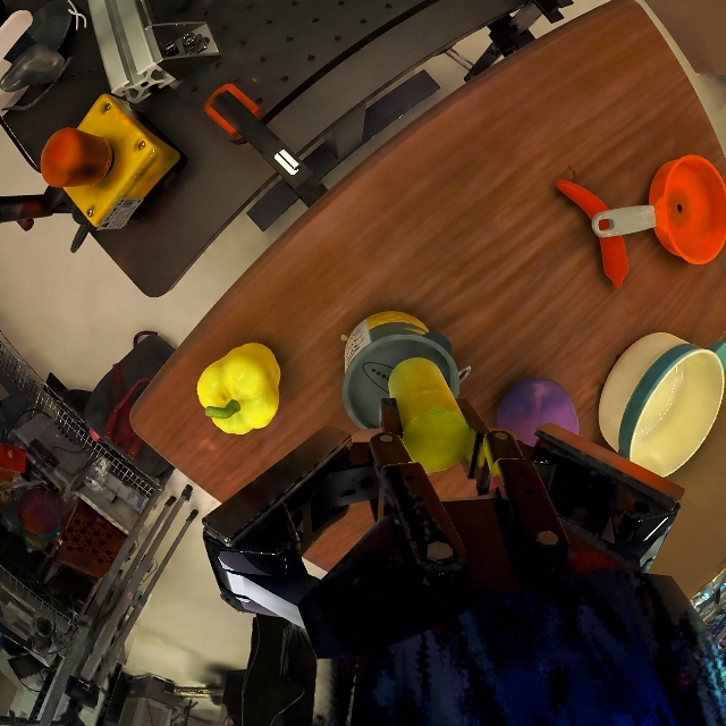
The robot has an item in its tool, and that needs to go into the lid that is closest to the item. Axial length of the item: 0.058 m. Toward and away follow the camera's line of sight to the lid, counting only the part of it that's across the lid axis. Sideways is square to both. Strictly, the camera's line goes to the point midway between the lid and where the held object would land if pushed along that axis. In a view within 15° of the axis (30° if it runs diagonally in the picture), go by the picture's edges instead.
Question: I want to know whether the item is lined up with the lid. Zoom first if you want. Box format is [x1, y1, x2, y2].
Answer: [310, 230, 550, 470]
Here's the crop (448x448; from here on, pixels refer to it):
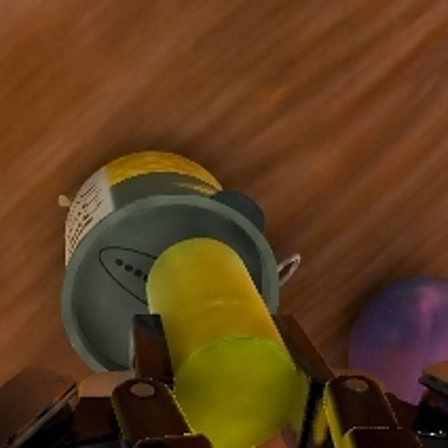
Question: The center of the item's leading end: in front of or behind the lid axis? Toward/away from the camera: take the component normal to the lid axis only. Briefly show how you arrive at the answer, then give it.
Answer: Leading end at (197, 285), lid at (172, 301)
Gap along the axis ≈ 3.5 mm
Pushed straight in, it lands at (195, 280)
Its miss has a component of 11.5 px toward the viewer
Scale that way ≈ 3.05 px/mm
Offset = 11.5 / 3.05 = 3.8 mm
So: In front
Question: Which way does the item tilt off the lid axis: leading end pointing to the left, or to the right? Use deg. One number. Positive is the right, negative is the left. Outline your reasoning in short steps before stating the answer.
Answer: Leading end at (197, 285)
50 mm back along its center line: (226, 378)
If it were straight, that would be at (236, 380)
The difference has a component of 8.8 px to the left
At about 4.5 px/mm, that's 8.8 / 4.5 = 2.0 mm
Its back end leans asin(2.0 / 50) = 2° that way, so its leading end points to the right
So: 2
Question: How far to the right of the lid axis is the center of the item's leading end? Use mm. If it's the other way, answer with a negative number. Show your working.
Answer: Leading end at (197, 285), lid at (172, 301)
Gap along the axis ≈ 3.5 mm
Pushed straight in, it lands at (195, 280)
Its miss has a component of 28.5 px to the right
Scale that way ≈ 3.41 px/mm
Offset = 28.5 / 3.41 = 8.4 mm
So: 8.4
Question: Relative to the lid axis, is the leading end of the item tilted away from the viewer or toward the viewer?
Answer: Away
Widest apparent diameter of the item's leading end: 102 px
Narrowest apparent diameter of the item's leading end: 92 px
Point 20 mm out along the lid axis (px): (183, 334)
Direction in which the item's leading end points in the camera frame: [0.00, -0.36, 0.93]
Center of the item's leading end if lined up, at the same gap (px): (174, 307)
